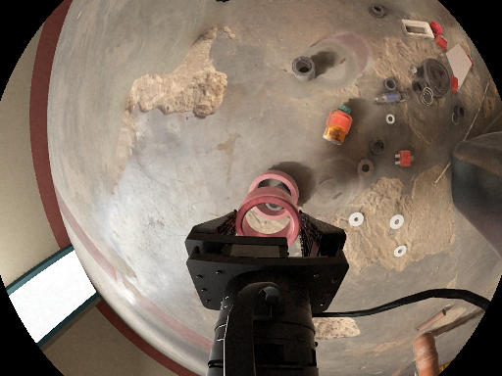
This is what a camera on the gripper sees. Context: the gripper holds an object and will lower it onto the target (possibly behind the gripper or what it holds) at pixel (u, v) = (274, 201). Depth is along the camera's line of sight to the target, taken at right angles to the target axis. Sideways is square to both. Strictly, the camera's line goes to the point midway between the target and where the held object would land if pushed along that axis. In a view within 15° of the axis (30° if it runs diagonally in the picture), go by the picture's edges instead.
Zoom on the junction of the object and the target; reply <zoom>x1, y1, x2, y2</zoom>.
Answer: <zoom>230, 160, 330, 260</zoom>
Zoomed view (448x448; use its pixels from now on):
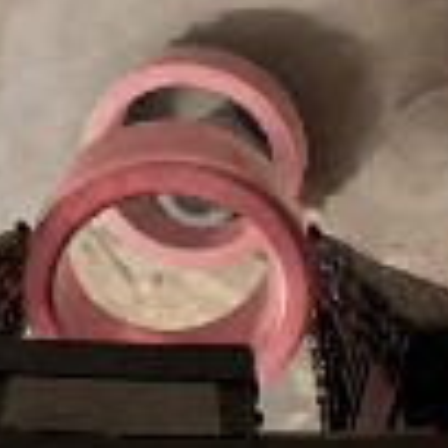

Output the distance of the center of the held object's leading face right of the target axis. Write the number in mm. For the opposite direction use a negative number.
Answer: 0.6

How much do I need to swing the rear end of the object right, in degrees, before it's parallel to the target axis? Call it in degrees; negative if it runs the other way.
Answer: -13

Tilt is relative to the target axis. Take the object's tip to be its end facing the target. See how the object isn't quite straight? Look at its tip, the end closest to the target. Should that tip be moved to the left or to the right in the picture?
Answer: Right

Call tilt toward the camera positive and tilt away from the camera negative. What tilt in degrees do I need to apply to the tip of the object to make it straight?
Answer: +6°

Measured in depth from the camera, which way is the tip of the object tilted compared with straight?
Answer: Away from the camera

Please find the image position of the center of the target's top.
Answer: x=198, y=186

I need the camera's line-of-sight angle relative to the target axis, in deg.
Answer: 26 deg

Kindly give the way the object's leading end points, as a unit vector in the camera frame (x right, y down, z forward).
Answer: [0.09, -0.32, 0.94]

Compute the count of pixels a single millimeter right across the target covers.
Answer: 3.3

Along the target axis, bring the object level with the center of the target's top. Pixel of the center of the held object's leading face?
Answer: x=200, y=187
